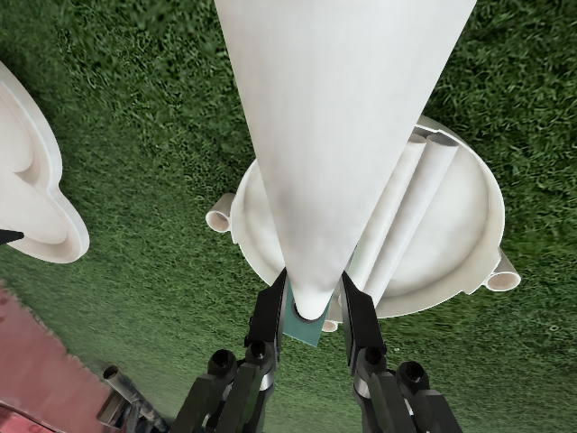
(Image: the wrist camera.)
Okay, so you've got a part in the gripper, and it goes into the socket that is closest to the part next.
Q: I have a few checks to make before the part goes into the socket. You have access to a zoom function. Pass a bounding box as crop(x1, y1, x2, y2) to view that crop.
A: crop(280, 250, 380, 350)
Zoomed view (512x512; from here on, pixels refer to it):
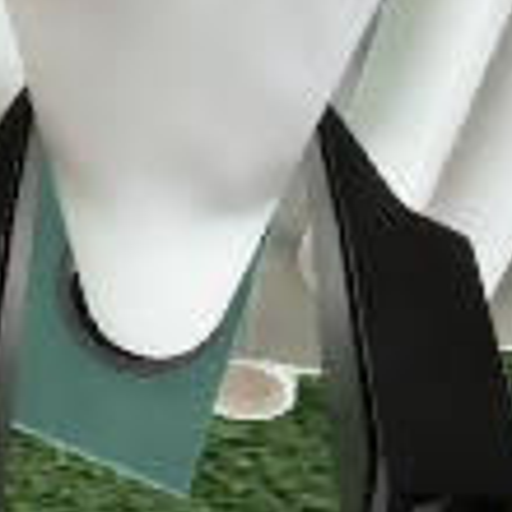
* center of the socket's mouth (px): (142, 283)
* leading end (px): (155, 280)
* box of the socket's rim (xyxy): [70, 210, 214, 360]
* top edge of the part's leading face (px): (153, 206)
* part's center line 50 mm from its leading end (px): (159, 239)
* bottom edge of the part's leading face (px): (158, 357)
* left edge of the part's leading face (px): (83, 280)
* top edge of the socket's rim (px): (140, 210)
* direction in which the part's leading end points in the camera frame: [0.06, 0.44, 0.90]

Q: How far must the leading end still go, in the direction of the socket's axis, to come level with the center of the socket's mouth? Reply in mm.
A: Can't tell exactly from nearly end-on: roughly 0 to 23 mm. A look from the side would settle it.
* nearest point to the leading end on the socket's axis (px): (144, 278)
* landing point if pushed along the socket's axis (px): (153, 284)

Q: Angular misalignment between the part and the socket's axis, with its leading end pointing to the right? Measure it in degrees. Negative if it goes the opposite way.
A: +3

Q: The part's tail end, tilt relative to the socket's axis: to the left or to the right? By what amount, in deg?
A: left, 3 degrees

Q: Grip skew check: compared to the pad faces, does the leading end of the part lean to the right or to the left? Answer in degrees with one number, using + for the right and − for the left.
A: 0

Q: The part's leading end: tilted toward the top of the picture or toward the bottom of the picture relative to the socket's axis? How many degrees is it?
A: down, 1 degree

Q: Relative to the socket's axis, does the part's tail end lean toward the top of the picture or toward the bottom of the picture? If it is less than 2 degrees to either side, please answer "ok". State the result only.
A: ok
